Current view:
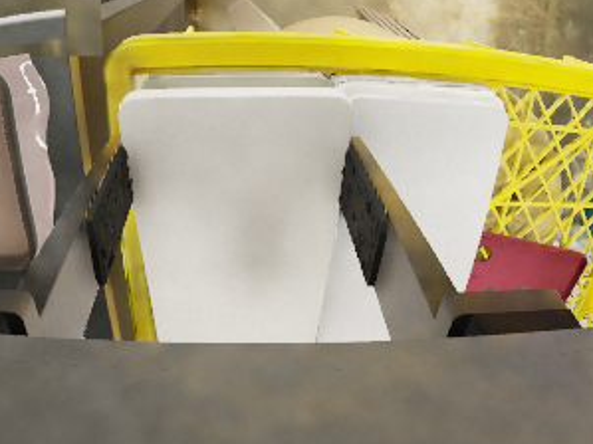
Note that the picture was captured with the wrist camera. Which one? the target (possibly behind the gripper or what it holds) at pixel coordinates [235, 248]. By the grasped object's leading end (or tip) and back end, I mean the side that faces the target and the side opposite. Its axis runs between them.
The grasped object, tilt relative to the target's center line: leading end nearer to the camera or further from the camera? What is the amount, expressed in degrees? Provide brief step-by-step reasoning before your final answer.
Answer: Leading end at [236, 267]
10 mm back along its center line: [236, 285]
If it were straight, that would be at [237, 281]
The difference has a component of 4.0 px further from the camera
At about 2.05 px/mm, that's 4.0 / 2.05 = 2.0 mm
Its back end leans asin(2.0 / 10) = 12° that way, so its leading end points nearer to the camera
Final answer: 12 deg nearer

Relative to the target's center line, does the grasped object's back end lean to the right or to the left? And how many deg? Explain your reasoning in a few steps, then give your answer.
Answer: Leading end at [236, 267]
10 mm back along its center line: [236, 285]
If it were straight, that would be at [237, 281]
The difference has a component of 1.0 px to the left
At about 2.56 px/mm, that's 1.0 / 2.56 = 0.4 mm
Its back end leans asin(0.4 / 10) = 2° that way, so its leading end points to the right
Final answer: 2 deg left

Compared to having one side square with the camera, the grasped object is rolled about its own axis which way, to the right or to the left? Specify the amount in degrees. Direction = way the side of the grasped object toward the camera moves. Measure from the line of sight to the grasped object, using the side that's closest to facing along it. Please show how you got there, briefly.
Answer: Across its leading end, its midline runs from [146, 267] to [326, 266]
Square to the camera, that would run from [146, 267] to [326, 266]
So it's rolled about 0°
Final answer: 0 deg

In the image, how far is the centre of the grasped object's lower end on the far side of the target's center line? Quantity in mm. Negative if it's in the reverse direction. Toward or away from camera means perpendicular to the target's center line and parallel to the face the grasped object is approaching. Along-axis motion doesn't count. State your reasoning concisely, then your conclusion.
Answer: Leading end at [236, 267], target at [235, 248]
Gap along the axis ≈ 16.9 mm
Pushed straight on, it lands at [235, 245]
Its miss has a component of 3.2 px nearer to the camera
Scale that way ≈ 1.94 px/mm
Offset = 3.2 / 1.94 = 1.6 mm
Final answer: -1.6

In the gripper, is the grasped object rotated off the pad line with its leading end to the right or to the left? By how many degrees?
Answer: Hard to tell from this view: probably between 3 deg left and 27 deg right. A closer look or another angle would help.

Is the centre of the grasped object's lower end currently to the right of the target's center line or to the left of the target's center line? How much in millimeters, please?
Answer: 0.2 mm left
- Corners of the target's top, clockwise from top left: [137, 76], [333, 75], [303, 367], [165, 370]
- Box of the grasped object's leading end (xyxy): [116, 88, 352, 370]
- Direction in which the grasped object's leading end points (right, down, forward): [0.02, -0.68, 0.73]
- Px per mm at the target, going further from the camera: 1.9
